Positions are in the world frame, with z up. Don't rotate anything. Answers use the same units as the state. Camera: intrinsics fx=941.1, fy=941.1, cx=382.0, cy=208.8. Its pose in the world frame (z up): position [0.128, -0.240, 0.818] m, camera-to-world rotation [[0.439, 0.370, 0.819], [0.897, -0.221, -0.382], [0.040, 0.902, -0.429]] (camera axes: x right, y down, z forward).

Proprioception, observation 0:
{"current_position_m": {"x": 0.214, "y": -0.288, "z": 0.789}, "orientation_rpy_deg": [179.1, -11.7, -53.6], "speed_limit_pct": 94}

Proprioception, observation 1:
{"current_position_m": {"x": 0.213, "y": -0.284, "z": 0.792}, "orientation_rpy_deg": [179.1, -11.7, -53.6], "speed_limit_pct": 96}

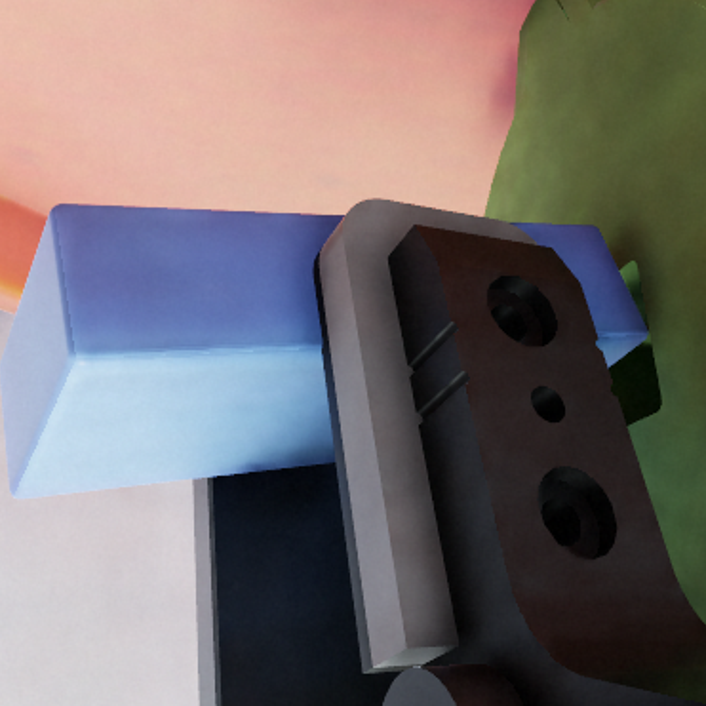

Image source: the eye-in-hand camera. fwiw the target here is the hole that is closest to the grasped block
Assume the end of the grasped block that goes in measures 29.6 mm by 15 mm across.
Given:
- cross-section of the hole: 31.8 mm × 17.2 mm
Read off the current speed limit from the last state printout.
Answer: 96%

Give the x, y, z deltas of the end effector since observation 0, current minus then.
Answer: {"x": -0.001, "y": 0.004, "z": 0.003}

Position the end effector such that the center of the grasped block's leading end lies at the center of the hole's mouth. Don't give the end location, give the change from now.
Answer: {"x": 0.004, "y": 0.003, "z": 0.003}

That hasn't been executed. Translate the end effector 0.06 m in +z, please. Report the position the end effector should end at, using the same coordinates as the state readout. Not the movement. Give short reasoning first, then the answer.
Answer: Now at {"x": 0.213, "y": -0.284, "z": 0.792}
Move by {"x": 0.000, "y": 0.000, "z": 0.060}
x: 0.213 + 0.000 = 0.213
y: -0.284 + 0.000 = -0.284
z: 0.792 + 0.060 = 0.852
Answer: {"x": 0.213, "y": -0.284, "z": 0.852}
